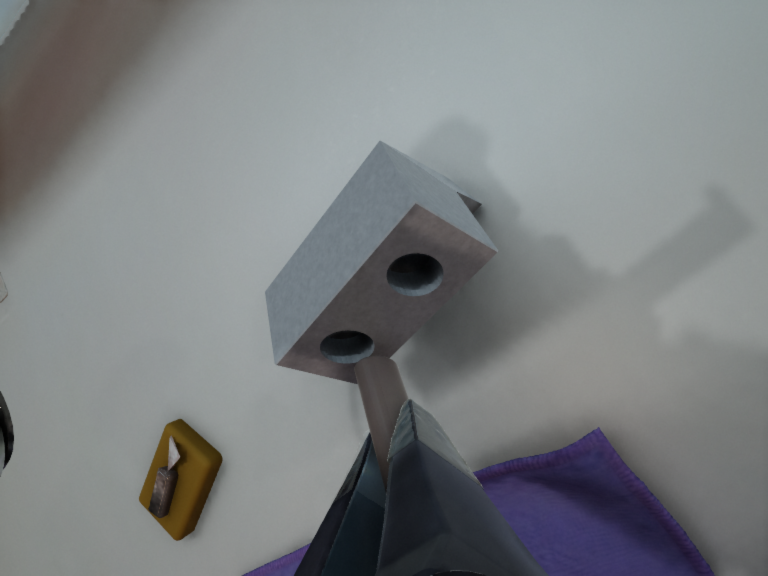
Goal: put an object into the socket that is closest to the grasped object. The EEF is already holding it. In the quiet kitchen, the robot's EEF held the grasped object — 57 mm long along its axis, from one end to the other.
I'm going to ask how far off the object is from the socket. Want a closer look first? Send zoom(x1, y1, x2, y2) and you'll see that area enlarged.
zoom(270, 290, 440, 460)
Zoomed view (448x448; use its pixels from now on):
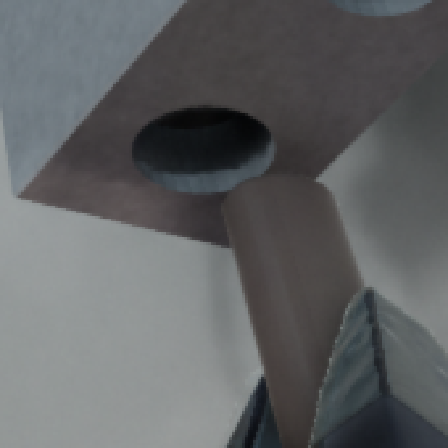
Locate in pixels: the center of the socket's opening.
[205, 151]
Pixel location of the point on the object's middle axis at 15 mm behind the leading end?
[311, 308]
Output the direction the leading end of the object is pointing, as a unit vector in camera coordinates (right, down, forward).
[-0.25, -0.67, 0.69]
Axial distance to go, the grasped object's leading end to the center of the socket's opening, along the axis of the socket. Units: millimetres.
6.0 mm
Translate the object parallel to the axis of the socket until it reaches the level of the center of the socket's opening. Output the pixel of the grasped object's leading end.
[267, 166]
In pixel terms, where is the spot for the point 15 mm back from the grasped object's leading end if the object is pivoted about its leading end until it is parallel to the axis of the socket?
[313, 308]
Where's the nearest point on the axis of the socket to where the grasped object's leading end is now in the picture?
[216, 190]
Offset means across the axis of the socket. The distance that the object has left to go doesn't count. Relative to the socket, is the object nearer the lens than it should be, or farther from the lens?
Farther
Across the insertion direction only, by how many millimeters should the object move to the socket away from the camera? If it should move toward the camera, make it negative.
-6.7 mm
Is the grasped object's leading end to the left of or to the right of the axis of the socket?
Right
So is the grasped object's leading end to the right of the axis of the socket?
Yes
